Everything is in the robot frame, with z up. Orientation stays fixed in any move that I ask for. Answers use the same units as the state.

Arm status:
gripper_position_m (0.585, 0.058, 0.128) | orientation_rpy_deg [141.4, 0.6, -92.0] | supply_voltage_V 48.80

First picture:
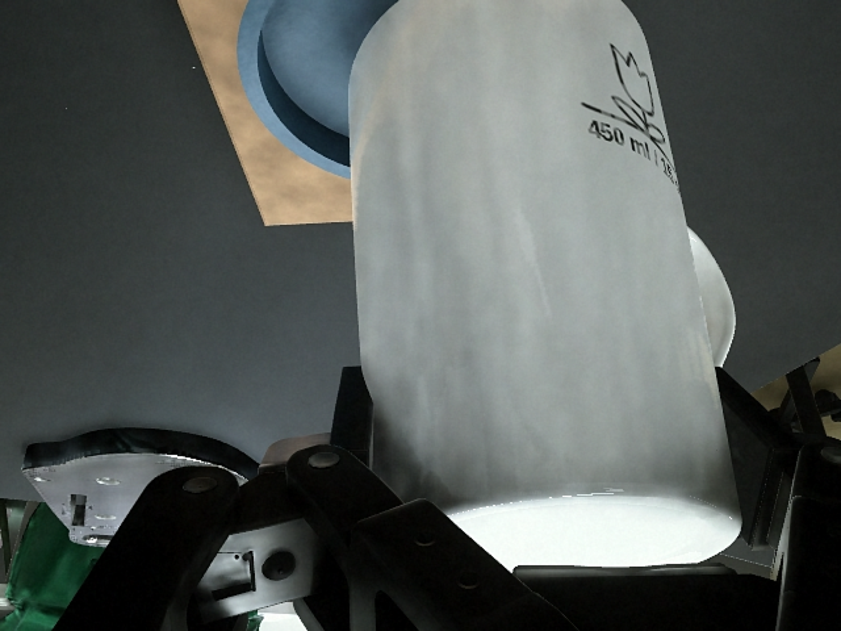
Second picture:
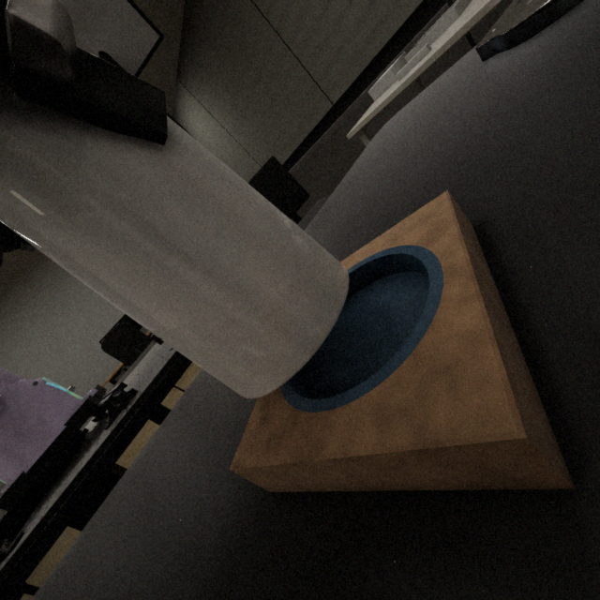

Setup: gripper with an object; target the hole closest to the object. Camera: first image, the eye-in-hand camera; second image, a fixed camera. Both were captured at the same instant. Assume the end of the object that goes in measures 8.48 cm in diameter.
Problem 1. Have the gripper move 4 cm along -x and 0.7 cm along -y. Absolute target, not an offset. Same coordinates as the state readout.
(0.545, 0.051, 0.128)

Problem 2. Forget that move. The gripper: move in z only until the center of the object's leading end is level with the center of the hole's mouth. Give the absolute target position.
(0.585, 0.058, 0.114)

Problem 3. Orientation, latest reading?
[141.4, 0.6, -92.0]
